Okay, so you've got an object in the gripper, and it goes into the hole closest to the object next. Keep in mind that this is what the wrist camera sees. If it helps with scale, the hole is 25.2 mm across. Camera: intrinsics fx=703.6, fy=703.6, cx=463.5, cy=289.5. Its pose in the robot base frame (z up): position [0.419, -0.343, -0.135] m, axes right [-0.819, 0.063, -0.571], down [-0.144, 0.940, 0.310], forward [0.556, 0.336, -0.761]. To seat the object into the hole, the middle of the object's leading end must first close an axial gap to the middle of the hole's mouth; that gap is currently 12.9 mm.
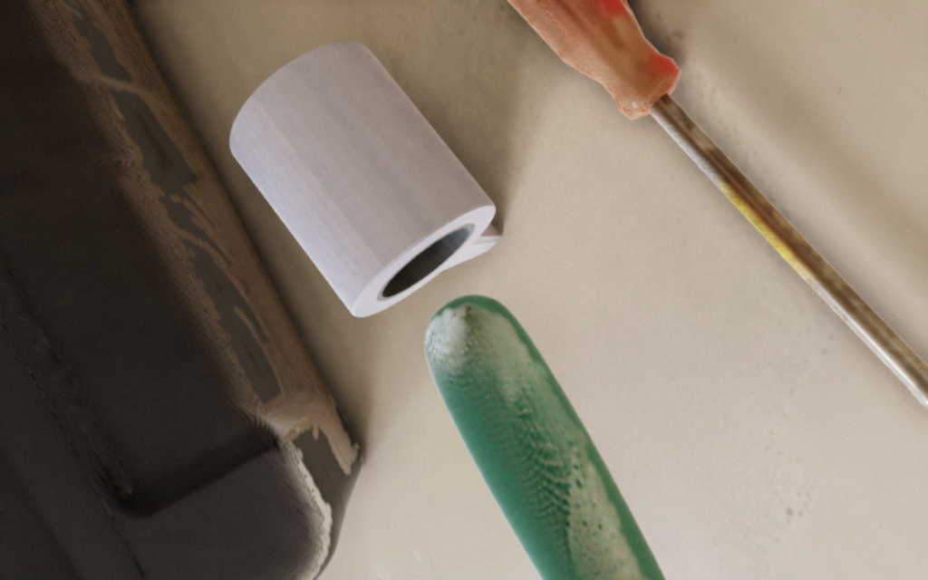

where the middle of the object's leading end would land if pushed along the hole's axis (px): x=412, y=254
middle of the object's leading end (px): x=450, y=303
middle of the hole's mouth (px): x=426, y=263
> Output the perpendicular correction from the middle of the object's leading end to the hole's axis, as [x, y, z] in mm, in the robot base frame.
[6.6, 6.3, -12.4]
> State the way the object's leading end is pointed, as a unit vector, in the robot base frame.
[0.67, -0.72, -0.19]
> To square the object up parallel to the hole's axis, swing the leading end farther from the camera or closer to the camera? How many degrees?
closer, 8°
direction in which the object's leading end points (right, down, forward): [-0.48, -0.83, 0.27]
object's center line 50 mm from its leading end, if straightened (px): x=605, y=502
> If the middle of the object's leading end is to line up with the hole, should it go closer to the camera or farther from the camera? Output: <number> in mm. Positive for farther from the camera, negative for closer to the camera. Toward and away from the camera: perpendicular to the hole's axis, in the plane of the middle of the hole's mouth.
15.4
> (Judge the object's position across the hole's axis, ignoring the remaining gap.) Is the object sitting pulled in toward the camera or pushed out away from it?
Pulled in toward the camera, 15.4 mm.
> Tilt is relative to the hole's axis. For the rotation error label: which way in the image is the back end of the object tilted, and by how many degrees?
Left, 8°
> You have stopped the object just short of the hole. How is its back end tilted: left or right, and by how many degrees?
Left, 8°
